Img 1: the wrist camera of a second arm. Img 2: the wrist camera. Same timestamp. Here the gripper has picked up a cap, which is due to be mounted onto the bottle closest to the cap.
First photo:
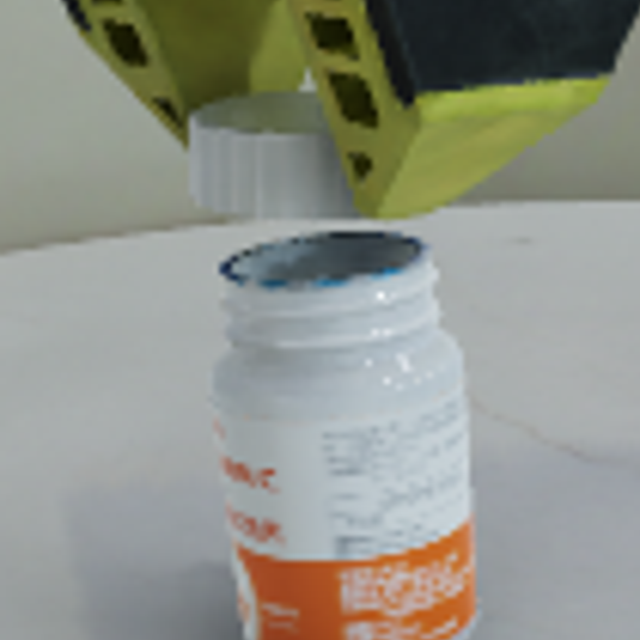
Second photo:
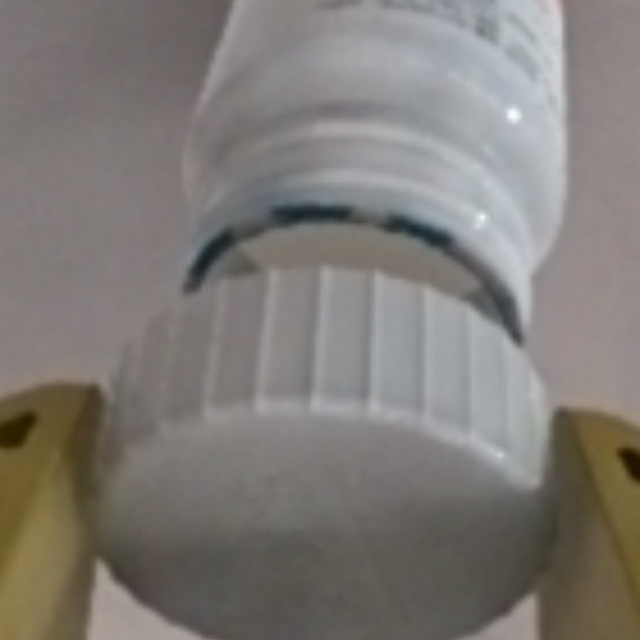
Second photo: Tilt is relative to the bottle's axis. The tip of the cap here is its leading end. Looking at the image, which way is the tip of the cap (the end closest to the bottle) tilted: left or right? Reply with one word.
left
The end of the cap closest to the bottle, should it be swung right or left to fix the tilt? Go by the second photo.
It should be swung right.
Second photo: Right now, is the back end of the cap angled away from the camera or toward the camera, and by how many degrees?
Toward the camera, 4 degrees
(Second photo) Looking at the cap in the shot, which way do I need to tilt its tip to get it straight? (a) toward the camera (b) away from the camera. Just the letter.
a
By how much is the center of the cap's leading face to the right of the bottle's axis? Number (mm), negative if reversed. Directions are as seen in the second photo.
-0.6
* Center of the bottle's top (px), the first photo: (324, 255)
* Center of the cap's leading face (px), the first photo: (318, 192)
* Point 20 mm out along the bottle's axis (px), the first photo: (314, 148)
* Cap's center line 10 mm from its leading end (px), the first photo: (319, 138)
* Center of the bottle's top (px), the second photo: (348, 334)
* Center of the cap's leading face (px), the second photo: (327, 424)
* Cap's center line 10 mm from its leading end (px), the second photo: (321, 509)
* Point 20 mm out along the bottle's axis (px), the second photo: (321, 499)
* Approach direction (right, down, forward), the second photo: [0.11, -0.70, 0.71]
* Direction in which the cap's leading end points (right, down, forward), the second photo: [0.03, -0.66, 0.75]
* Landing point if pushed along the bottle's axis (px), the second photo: (342, 331)
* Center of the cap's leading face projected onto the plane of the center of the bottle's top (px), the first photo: (323, 254)
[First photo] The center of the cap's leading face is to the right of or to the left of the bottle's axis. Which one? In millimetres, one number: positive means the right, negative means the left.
-0.1
